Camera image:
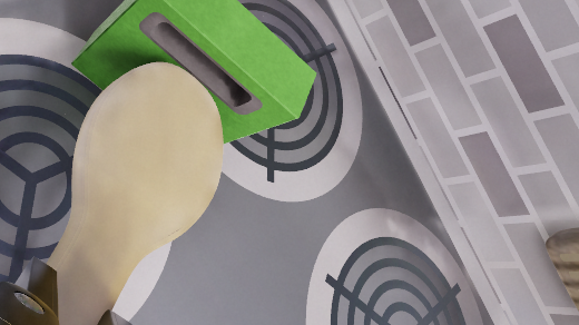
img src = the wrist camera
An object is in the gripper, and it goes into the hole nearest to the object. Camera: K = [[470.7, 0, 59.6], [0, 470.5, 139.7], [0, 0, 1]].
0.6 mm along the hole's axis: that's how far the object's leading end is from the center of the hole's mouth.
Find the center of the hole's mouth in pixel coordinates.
[200, 66]
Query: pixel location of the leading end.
[191, 79]
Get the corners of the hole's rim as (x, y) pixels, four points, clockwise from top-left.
[146, 33], [164, 19], [255, 99], [233, 108]
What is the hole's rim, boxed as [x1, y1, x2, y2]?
[146, 19, 255, 108]
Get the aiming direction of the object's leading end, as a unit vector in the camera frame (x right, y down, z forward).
[0.51, -0.77, 0.40]
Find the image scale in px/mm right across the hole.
3.4
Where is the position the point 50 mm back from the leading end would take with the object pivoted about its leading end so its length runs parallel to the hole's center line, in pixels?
[118, 210]
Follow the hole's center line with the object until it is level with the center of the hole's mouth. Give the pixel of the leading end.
[192, 77]
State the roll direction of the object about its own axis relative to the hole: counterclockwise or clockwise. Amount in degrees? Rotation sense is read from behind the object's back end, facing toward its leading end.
Clockwise, 1°
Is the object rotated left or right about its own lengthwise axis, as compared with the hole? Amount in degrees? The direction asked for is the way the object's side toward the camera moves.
Right, 1°
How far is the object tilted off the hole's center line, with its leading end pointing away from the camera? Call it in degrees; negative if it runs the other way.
-1
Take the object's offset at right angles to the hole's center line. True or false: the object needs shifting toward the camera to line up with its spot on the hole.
True
